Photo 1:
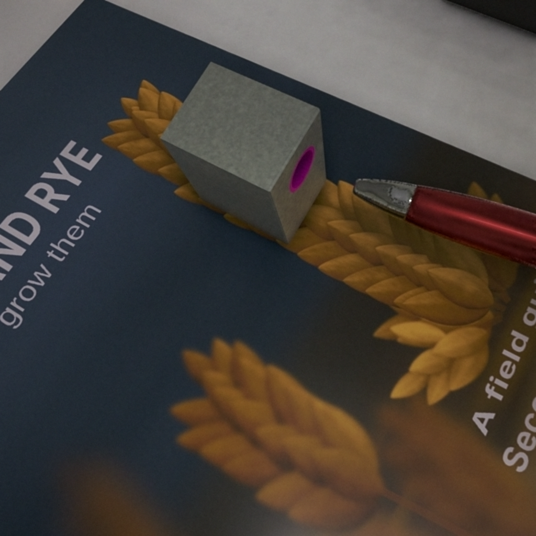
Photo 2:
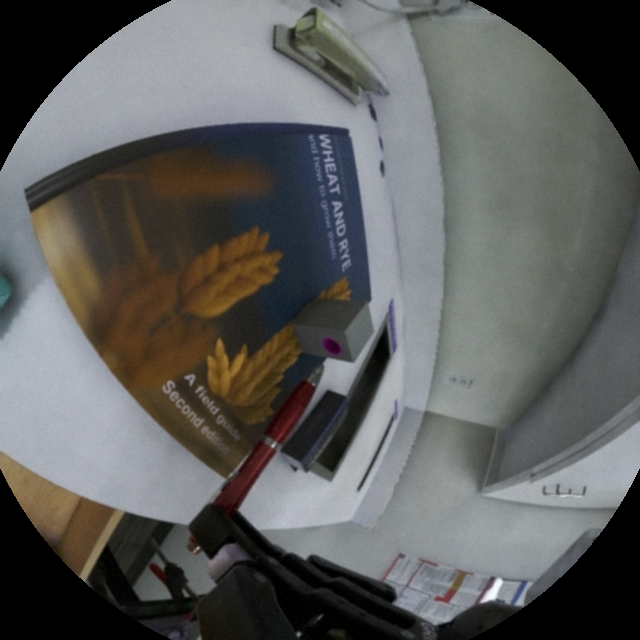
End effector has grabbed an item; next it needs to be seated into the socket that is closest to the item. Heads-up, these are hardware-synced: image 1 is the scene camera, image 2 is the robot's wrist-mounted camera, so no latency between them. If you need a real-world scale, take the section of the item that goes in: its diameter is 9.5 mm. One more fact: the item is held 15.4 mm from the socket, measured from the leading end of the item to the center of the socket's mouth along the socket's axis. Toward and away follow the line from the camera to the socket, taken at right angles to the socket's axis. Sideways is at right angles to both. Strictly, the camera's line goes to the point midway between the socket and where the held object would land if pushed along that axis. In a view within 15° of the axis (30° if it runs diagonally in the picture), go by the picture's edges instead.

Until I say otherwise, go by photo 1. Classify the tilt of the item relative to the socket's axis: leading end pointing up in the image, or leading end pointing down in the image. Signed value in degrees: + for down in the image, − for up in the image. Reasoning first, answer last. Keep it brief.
Leading end at x=354, y=186
30 mm back along its center line: x=466, y=220
If it were straight, that would be at x=460, y=235
The difference has a component of 16.3 px up in the image
At about 4.05 px/mm, that's 16.3 / 4.05 = 4.0 mm
Its tail end leans asin(4.0 / 30) = 8° that way, so its leading end points down in the image
Final answer: +8

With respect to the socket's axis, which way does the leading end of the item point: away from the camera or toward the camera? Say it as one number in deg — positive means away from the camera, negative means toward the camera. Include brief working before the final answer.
If it were straight, the item would be seen about 79° from end-on
It's seen about 85° from end-on
Its tail end leans 85 - 79 = 6° away from the camera, so its leading end points toward the camera
Final answer: -6

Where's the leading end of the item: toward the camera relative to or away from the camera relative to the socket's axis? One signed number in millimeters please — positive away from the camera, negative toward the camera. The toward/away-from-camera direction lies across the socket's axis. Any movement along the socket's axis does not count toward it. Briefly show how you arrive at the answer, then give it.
Photo 1: leading end at x=354, y=186, socket at x=302, y=169
Photo 2: leading end at x=322, y=364, socket at x=331, y=346
Let g be the gap along the axis, d the offset away from photo 1's camera, and s the offset downward in photo 1
s ≈ -1.9 mm
In photo 1 it looks 14.5 mm out along the axis: 0.96 g + 0.28 d = 14.5
In photo 2 it looks 2.2 mm across the axis (right is positive): -0.44 d - 0.9 s = 2.2
Solving: g = 15.4 mm, d = -1.1 mm
Final answer: -1.1

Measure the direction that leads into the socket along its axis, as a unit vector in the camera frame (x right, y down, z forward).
[-0.85, -0.46, 0.26]

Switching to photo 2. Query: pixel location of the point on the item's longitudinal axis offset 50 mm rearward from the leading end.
x=275, y=435

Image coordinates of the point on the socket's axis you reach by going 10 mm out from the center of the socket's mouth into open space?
x=323, y=356

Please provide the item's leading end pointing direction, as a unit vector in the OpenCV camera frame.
[0.50, -0.68, 0.54]

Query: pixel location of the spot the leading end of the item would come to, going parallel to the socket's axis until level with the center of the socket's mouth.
x=334, y=348

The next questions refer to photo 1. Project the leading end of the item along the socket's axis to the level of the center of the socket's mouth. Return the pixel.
x=304, y=162

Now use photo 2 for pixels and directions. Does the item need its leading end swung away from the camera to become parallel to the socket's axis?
Yes

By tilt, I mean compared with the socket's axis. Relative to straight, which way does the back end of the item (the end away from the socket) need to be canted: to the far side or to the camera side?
Camera side
